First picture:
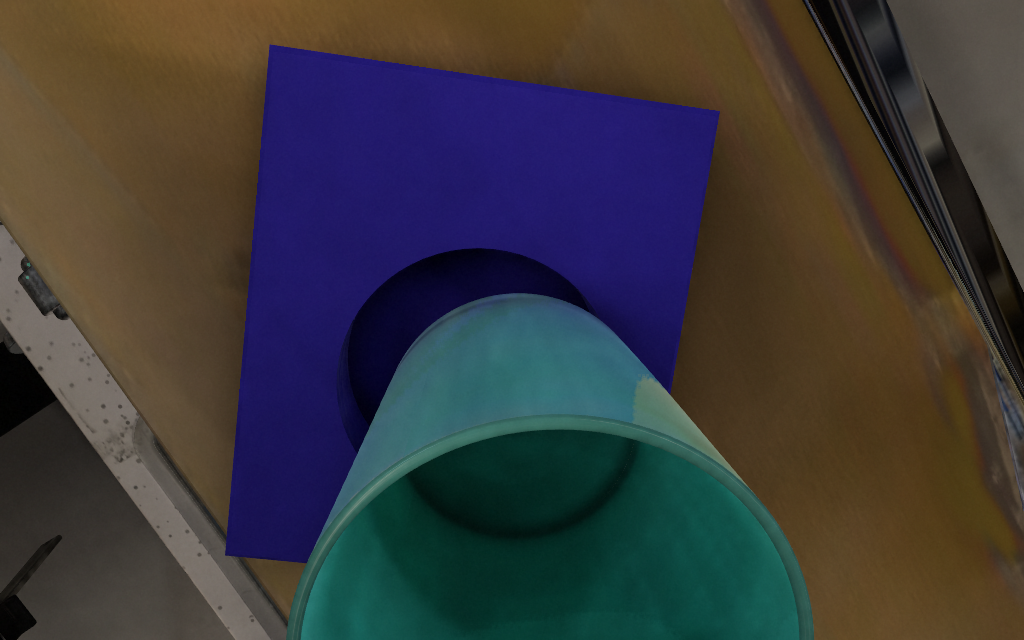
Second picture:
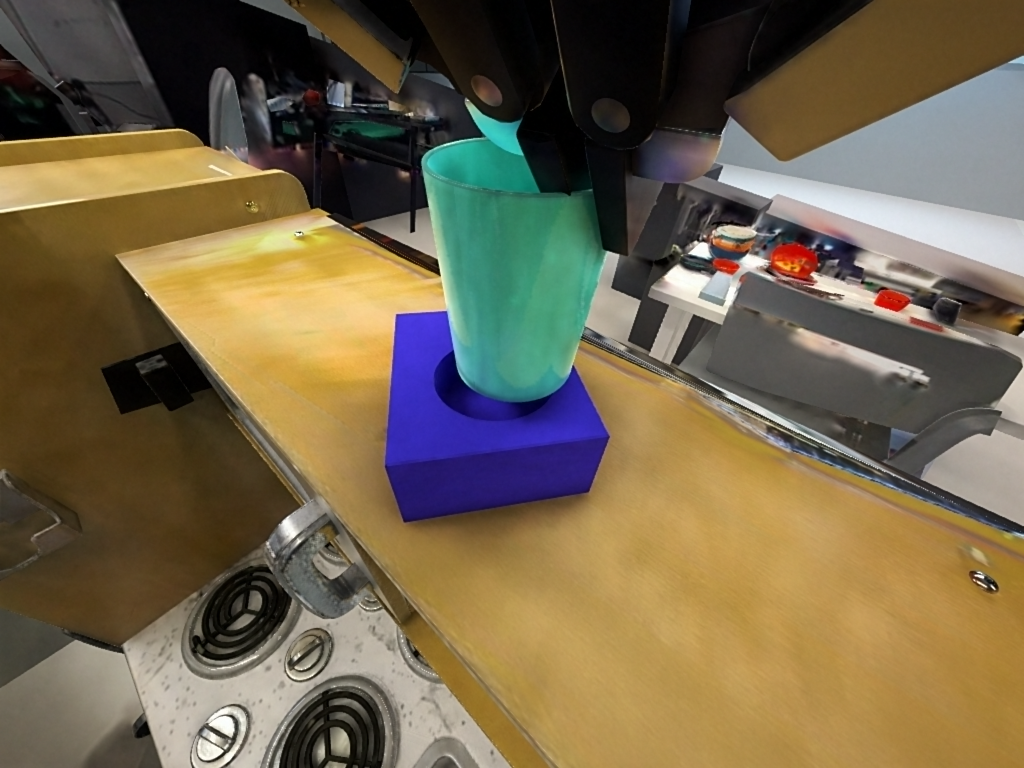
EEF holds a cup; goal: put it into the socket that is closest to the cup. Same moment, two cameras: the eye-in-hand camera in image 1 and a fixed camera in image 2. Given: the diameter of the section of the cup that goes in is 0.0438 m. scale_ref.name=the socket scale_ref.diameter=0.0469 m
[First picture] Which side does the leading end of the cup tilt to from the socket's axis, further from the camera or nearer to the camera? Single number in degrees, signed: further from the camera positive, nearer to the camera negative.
-1
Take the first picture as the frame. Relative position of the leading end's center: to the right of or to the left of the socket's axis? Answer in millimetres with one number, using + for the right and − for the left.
5.4
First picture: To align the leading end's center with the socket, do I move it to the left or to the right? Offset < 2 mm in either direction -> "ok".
Left
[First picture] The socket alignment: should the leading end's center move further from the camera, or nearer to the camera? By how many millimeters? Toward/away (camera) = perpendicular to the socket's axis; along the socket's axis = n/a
Nearer, 4.5 mm
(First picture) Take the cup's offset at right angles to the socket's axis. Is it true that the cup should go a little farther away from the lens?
No
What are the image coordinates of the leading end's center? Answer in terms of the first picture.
[517, 418]
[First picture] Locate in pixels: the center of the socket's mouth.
[477, 385]
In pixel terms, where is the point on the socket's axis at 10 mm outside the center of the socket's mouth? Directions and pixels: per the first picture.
[479, 402]
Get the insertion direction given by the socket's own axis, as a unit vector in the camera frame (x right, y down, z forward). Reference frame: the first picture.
[-0.07, -0.19, 0.98]
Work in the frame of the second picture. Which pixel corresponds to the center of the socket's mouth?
[495, 375]
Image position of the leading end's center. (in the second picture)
[513, 362]
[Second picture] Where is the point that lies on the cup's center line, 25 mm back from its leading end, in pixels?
[516, 303]
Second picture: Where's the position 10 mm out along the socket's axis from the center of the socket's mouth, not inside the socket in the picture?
[495, 355]
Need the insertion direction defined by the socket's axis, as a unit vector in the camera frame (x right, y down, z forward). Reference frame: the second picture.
[-0.05, 0.73, 0.68]
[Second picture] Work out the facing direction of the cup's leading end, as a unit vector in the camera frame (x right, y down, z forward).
[-0.03, 0.71, 0.71]
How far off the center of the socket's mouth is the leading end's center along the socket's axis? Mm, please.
8.0 mm
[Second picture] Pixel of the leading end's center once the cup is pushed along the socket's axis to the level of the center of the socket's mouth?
[512, 378]
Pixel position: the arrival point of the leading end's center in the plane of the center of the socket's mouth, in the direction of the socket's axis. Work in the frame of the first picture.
[513, 404]
